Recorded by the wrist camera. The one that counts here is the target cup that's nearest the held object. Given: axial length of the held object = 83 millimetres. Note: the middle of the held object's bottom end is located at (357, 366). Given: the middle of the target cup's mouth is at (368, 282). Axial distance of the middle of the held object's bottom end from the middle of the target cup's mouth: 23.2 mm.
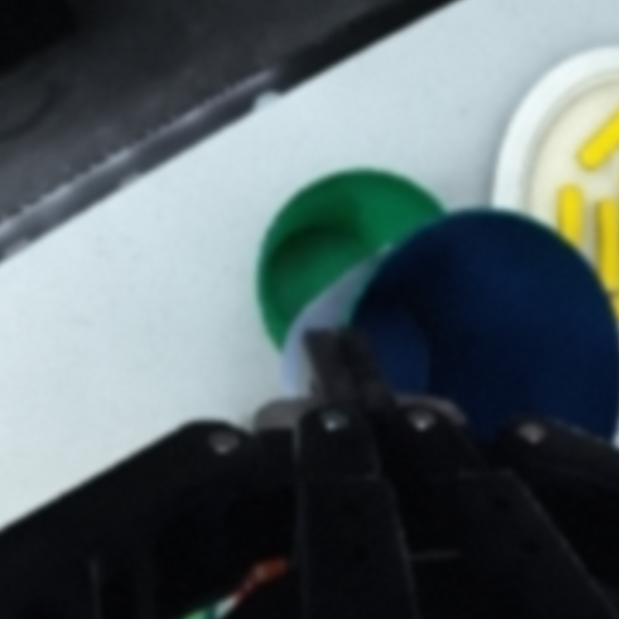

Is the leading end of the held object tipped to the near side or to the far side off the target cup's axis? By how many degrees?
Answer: Near side, 5.8 degrees
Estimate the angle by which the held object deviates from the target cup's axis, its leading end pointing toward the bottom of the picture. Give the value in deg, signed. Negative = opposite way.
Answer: 4.9
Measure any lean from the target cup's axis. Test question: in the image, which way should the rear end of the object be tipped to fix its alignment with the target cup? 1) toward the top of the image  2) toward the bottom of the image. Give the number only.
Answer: 2
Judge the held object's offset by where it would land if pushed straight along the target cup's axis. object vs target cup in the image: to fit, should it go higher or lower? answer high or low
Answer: high
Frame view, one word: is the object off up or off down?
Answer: down
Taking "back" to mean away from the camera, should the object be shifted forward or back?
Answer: back
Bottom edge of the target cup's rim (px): (344, 389)
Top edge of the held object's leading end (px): (372, 286)
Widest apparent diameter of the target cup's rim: 218 px
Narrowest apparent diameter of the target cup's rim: 207 px
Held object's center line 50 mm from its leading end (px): (429, 376)
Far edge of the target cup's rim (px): (466, 305)
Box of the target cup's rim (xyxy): [260, 172, 468, 391]
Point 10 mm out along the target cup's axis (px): (376, 282)
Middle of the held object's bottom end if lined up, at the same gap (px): (388, 283)
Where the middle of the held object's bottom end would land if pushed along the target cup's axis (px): (340, 358)
